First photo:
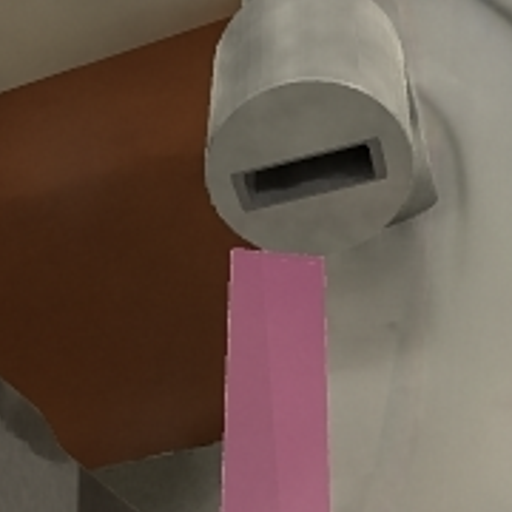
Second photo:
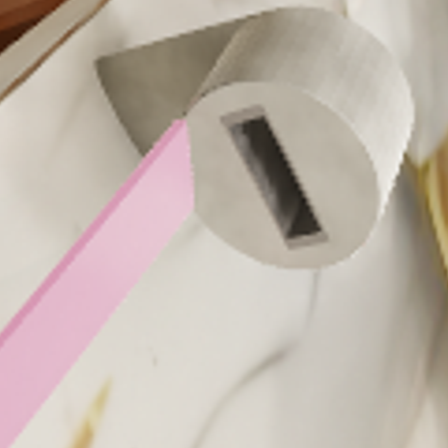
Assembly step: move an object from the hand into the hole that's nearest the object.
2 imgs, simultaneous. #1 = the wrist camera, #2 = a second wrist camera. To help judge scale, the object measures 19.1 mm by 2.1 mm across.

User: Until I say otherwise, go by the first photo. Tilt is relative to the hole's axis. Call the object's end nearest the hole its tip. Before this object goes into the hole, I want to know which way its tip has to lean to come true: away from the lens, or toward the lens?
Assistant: Away from the lens
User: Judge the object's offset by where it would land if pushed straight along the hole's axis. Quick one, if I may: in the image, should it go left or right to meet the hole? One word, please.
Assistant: right
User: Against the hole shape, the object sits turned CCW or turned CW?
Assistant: CW
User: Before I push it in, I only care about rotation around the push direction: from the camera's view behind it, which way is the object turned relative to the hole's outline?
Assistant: Clockwise
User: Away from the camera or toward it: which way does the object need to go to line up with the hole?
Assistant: toward
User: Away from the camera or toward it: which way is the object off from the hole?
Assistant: away
